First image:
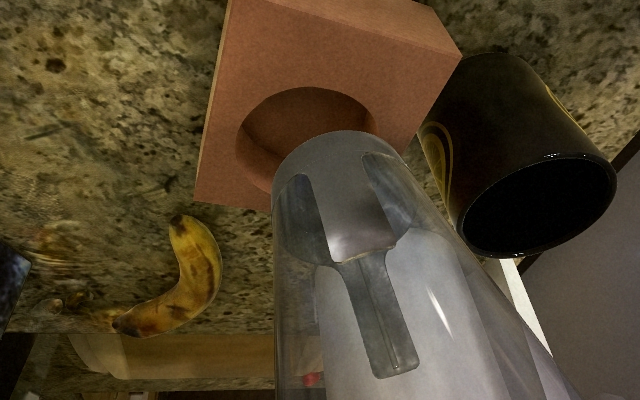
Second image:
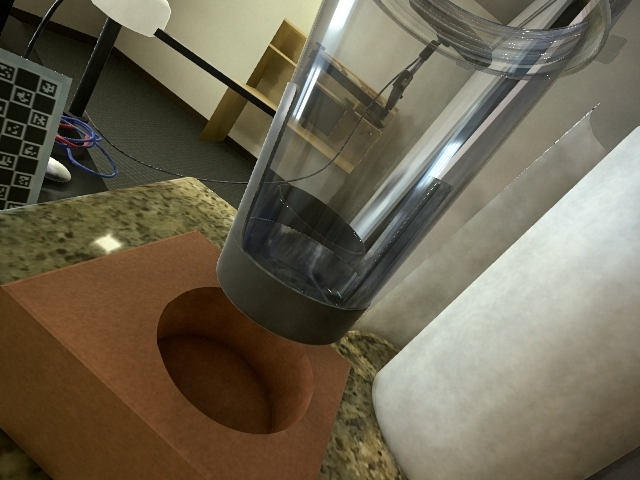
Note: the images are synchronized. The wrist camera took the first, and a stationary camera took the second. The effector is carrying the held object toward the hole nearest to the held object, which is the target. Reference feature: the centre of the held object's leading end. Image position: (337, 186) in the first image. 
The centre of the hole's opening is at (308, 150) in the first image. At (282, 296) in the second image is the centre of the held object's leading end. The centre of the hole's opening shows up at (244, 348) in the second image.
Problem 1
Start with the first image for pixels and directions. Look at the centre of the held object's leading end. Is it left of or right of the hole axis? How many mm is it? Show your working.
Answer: Leading end at (337, 186), hole at (308, 150)
Gap along the axis ≈ 27.0 mm
Pushed straight in, it lands at (331, 151)
Its miss has a component of 22.6 px right
Scale that way ≈ 1.81 px/mm
Offset = 22.6 / 1.81 = 12.5 mm
Answer: Right, 12.5 mm
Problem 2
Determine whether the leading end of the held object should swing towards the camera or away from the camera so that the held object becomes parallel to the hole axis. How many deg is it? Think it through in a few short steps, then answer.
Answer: If it were straight, the held object would be seen about 46° from end-on
It's seen about 40° from end-on
Its tail end leans 46 - 40 = 6° towards the camera, so its leading end points away from the camera
Answer: Towards, 6°
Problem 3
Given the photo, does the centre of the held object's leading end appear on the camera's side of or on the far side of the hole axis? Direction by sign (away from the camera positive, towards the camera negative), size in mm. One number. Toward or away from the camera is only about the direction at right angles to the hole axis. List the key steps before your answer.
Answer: The first image: leading end at (337, 186), hole at (308, 150)
The second image: leading end at (282, 296), hole at (244, 348)
Let g be the gap along the axis, d the offset away from the first image's camera, and s the offset to the right in the first image
s ≈ 12.5 mm
In the first image it looks 19.7 mm out along the axis: 0.65 g + 0.76 d - 0.03 s = 19.7
In the second image it looks -1.9 mm across the axis (right is positive): 0.92 d - 0.39 s = -1.9
Solving: g = 27.1 mm, d = 3.2 mm
Answer: 3.2
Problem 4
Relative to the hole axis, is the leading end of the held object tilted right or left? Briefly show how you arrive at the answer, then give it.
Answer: Leading end at (337, 186)
50 mm back along its center line: (361, 257)
If it were straight, that would be at (351, 266)
The difference has a component of 11.3 px right
At about 2.32 px/mm, that's 11.3 / 2.32 = 4.9 mm
Its tail end leans asin(4.9 / 50) = 6° that way, so its leading end points left
Answer: Left
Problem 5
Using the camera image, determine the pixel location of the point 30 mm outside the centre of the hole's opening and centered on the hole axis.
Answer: (313, 189)
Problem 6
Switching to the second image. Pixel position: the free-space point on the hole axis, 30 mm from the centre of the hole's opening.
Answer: (280, 305)
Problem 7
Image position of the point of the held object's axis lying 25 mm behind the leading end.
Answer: (307, 253)
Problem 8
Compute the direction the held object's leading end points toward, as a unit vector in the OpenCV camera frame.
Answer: [-0.50, 0.83, 0.26]
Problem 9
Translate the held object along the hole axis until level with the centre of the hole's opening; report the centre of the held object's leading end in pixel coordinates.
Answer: (252, 332)
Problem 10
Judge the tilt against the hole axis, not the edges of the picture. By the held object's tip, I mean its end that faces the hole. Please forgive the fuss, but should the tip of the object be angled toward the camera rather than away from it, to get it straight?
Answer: No
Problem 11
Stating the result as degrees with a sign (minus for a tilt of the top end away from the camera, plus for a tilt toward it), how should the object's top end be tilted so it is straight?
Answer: +3°
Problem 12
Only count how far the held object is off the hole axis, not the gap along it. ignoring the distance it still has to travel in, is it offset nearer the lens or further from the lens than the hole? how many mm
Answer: further from the lens, 12.8 mm
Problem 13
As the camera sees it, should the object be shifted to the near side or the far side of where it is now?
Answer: the near side
